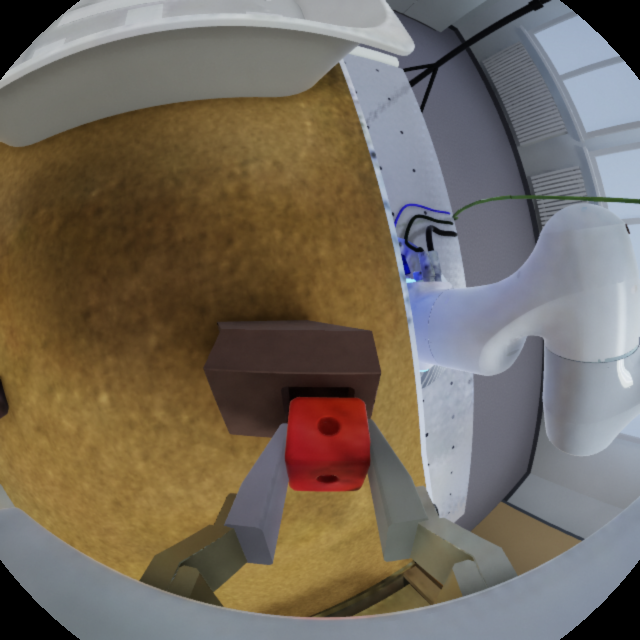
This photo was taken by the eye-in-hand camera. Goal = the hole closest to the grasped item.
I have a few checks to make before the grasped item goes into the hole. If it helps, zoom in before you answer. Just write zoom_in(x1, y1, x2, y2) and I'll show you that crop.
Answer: zoom_in(230, 350, 400, 520)
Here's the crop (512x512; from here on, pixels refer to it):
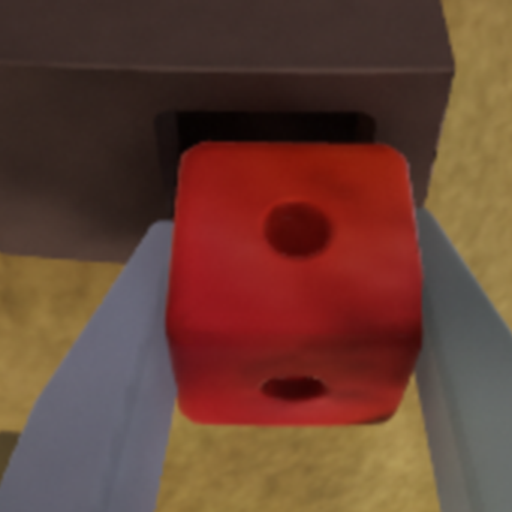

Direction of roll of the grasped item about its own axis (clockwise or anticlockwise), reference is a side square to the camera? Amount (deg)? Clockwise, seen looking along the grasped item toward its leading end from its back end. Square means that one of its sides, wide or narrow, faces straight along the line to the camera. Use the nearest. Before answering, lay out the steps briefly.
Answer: Across its leading end, its midline runs from [188, 199] to [390, 201]
Square to the camera, that would run from [188, 202] to [391, 198]
So it's rolled about 3° clockwise
Answer: 3° clockwise

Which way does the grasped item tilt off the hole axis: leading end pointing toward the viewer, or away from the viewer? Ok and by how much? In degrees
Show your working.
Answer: If it were straight, the grasped item would be seen about 54° from end-on
It's seen about 53° from end-on
Its back end leans 54 - 53 = 1° toward the viewer, so its leading end points away from the viewer
Answer: 1° away

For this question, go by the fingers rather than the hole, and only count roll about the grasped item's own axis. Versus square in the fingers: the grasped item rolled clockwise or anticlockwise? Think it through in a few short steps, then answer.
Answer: Across its leading end, its midline runs from [188, 199] to [390, 201]
Square in the fingers, that would run from [189, 205] to [391, 196]
So it's rolled about 5° clockwise
Answer: clockwise
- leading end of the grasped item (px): [289, 202]
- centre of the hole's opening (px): [264, 180]
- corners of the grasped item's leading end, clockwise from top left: [183, 133], [404, 136], [378, 255], [192, 253]
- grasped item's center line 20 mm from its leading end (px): [291, 307]
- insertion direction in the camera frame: [0.01, -0.56, 0.83]
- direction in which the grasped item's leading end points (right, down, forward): [0.00, -0.55, 0.84]

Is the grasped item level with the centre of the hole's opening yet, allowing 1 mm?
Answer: no
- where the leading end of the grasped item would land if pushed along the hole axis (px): [289, 179]
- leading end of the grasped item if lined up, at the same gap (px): [264, 202]
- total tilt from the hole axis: 1°
